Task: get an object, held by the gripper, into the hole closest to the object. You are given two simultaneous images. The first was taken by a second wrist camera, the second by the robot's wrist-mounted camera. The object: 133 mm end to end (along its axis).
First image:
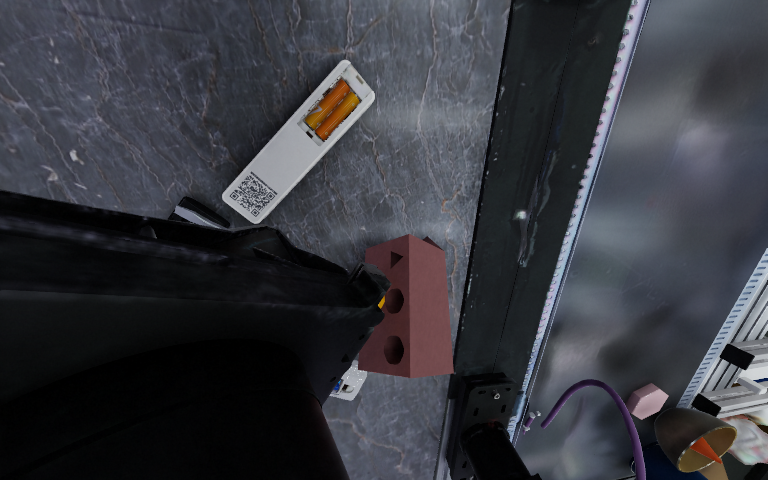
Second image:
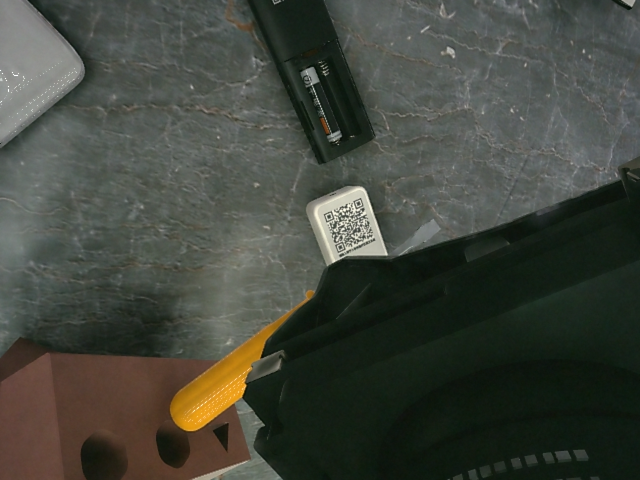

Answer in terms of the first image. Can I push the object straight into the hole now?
Not yet. Tilt the object's back end 12° toward the bottom of the picture and 16° to the near side, pivoting on its leading end. Move the object 3.1 mm toward the top of the picture and 6.9 mm to the near side. Then guide it straight in.
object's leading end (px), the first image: [381, 303]
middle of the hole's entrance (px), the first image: [394, 300]
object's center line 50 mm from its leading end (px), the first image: [319, 274]
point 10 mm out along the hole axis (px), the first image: [384, 298]
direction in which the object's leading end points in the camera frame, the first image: [0.81, 0.47, 0.36]
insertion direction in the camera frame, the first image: [0.70, 0.30, 0.65]
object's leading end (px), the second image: [175, 419]
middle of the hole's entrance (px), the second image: [173, 443]
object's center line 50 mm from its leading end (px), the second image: [280, 341]
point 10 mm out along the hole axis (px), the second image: [193, 433]
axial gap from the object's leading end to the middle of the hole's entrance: 4.9 mm
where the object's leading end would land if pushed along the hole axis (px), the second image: [166, 424]
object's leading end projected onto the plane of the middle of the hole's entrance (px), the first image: [386, 303]

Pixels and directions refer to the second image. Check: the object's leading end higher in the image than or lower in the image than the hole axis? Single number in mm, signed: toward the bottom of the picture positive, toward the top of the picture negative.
-7.6

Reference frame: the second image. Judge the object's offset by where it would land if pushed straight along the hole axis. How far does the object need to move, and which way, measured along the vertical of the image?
7.6 mm toward the bottom
